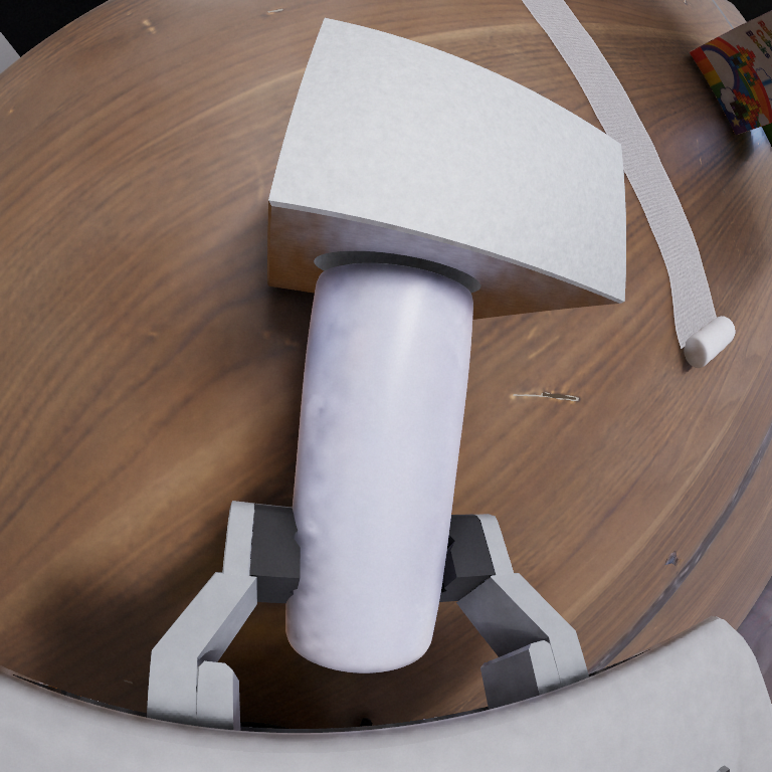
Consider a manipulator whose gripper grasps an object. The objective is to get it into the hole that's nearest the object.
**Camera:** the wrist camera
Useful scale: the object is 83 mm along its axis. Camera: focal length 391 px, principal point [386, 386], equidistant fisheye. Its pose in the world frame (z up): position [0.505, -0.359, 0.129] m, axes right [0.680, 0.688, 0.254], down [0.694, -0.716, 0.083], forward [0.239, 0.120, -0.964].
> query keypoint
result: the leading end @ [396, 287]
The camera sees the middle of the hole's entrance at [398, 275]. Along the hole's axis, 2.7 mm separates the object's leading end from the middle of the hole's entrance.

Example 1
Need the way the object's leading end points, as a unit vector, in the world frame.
[-0.60, 0.79, -0.11]

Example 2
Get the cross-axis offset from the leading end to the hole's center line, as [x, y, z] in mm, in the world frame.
[0.0, 0.0, 0.1]

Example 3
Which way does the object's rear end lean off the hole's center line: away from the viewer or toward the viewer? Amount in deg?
6 deg toward

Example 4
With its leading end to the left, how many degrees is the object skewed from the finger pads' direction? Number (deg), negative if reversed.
1

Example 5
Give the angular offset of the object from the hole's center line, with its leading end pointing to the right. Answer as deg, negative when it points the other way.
-2

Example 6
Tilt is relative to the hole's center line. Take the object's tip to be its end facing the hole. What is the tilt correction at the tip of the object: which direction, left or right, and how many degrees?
Right, 2°

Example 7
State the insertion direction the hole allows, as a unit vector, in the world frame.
[-0.60, 0.80, 0.00]

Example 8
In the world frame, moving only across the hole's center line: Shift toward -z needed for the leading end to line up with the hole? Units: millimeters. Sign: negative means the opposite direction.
-0.1

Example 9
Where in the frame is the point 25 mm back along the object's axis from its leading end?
[384, 399]

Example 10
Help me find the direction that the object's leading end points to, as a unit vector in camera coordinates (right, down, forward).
[0.10, -0.99, 0.06]

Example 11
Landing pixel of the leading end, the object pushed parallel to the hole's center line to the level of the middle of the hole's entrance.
[398, 275]
